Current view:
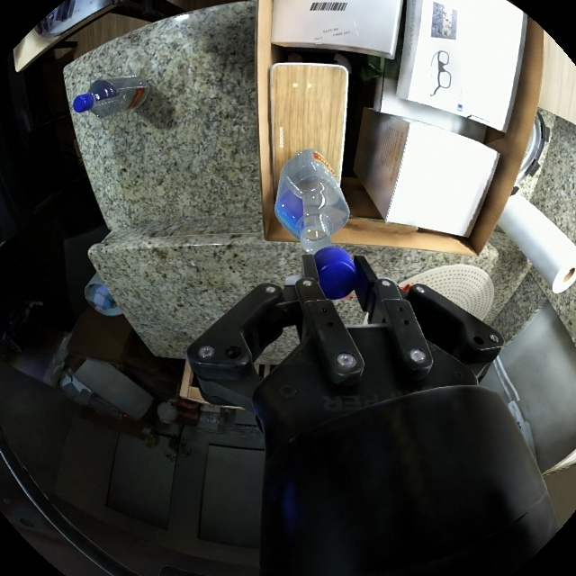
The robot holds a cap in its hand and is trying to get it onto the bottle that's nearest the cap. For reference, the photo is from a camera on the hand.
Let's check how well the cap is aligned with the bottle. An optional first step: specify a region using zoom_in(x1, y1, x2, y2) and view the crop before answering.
zoom_in(260, 210, 370, 320)
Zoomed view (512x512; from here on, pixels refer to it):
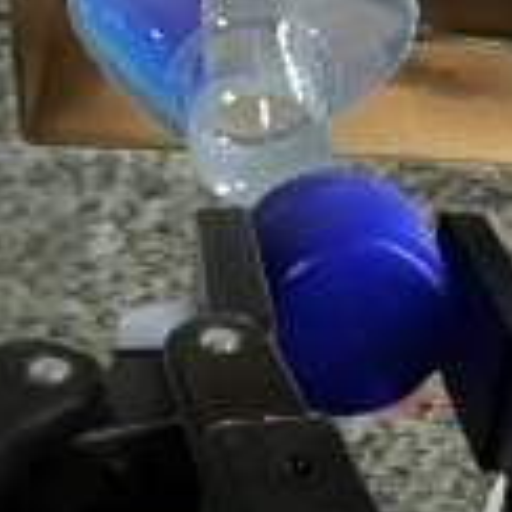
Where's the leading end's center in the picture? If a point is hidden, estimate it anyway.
(329, 261)
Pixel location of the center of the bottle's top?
(260, 151)
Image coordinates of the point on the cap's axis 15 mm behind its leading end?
(346, 310)
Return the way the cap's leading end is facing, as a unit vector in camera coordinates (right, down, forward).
[-0.01, -0.53, 0.85]
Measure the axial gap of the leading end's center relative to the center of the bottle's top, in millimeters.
32.1 mm
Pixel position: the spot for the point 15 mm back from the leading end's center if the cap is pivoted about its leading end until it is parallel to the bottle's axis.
(340, 329)
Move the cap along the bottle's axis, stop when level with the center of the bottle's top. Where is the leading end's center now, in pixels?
(310, 142)
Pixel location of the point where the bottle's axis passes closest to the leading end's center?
(273, 270)
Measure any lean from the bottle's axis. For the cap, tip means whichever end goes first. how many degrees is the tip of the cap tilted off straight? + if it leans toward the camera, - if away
-12.3°
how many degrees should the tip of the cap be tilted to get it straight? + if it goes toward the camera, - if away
+12.3°
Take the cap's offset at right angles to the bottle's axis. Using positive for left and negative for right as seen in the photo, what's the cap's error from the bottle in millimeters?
-8.6 mm
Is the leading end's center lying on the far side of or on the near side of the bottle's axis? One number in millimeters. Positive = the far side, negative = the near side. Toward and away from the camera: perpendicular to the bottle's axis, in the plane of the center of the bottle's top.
-0.5
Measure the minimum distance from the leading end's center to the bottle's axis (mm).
8.6 mm
